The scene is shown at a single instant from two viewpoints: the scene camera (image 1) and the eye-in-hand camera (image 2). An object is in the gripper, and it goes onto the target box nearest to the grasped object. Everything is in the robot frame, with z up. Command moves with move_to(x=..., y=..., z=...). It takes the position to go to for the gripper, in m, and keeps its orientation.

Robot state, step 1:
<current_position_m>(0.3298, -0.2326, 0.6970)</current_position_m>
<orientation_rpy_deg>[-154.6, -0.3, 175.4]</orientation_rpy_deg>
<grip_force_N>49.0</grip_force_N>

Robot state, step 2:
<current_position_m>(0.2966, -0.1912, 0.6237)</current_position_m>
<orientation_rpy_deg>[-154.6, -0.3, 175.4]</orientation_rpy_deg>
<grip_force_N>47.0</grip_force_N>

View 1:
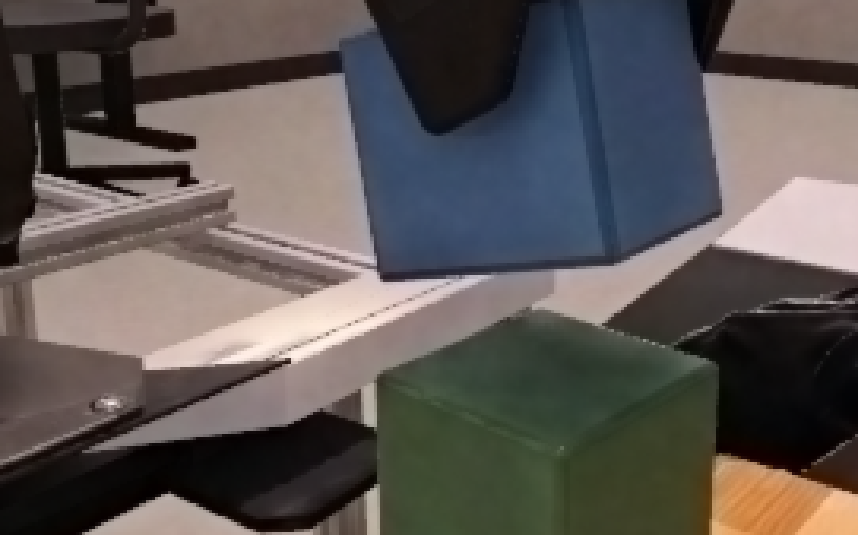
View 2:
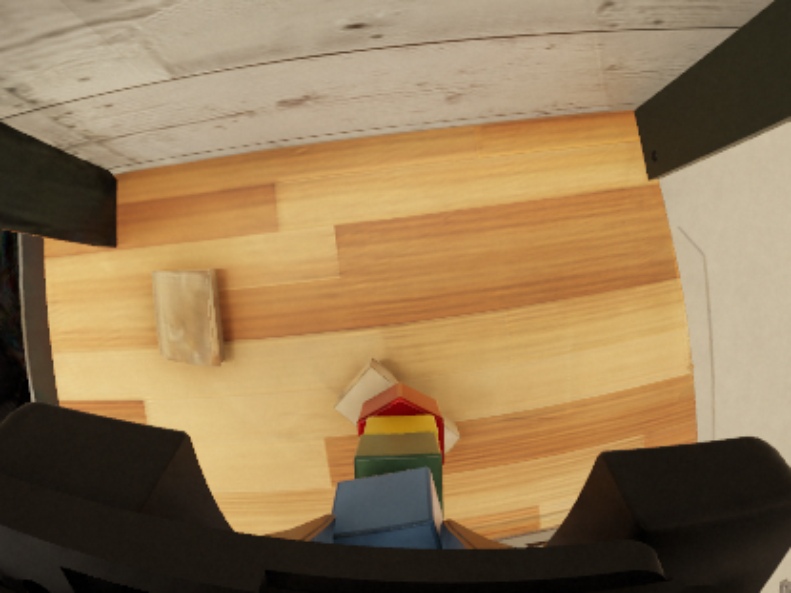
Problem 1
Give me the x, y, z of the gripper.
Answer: (0.2966, -0.1912, 0.6237)
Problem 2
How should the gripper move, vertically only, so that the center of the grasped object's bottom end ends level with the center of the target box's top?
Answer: move_to(x=0.2966, y=-0.1912, z=0.6100)
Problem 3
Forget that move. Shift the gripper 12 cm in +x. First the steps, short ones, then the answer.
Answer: Now at (0.2966, -0.1912, 0.6237)
Move by (0.1200, 0.0000, 0.0000)
x: 0.2966 + 0.1200 = 0.4166
y: -0.1912 + 0.0000 = -0.1912
z: 0.6237 + 0.0000 = 0.6237
Answer: move_to(x=0.4166, y=-0.1912, z=0.6237)
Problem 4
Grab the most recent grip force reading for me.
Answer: 47.0 N
